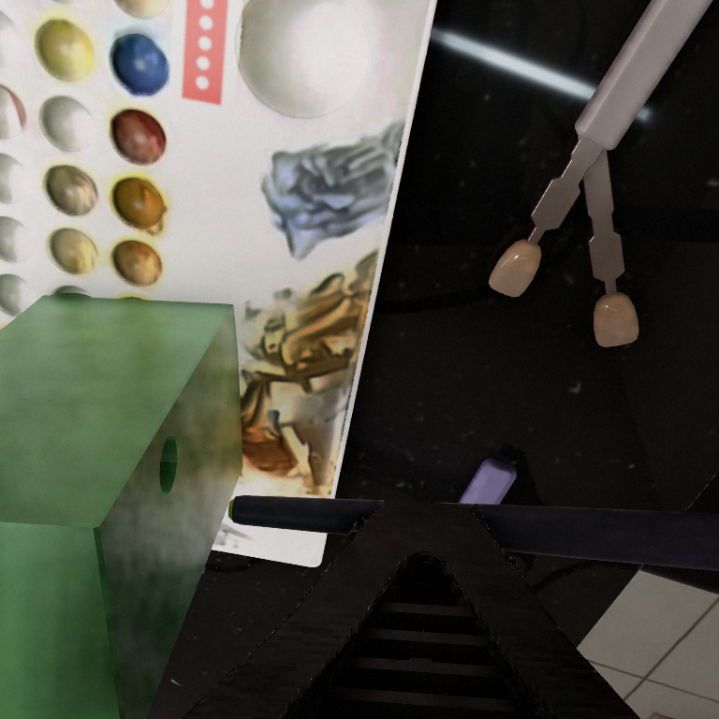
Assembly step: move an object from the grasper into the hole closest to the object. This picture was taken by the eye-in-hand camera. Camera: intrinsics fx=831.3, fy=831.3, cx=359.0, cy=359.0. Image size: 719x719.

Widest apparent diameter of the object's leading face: 28 px
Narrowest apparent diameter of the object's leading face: 6 px
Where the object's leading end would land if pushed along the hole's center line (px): [177, 505]
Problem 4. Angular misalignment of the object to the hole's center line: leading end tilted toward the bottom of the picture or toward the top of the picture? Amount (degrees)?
0°
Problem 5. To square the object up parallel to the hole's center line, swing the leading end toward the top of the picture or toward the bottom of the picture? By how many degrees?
0°
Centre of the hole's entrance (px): [168, 464]
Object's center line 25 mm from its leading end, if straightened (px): [378, 518]
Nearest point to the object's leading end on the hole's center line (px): [224, 468]
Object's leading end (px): [230, 509]
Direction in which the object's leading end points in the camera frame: [-1.00, -0.05, 0.07]
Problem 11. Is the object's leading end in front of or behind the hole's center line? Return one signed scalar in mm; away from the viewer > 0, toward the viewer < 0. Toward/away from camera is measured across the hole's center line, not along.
7.5
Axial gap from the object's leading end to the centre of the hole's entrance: 9.1 mm
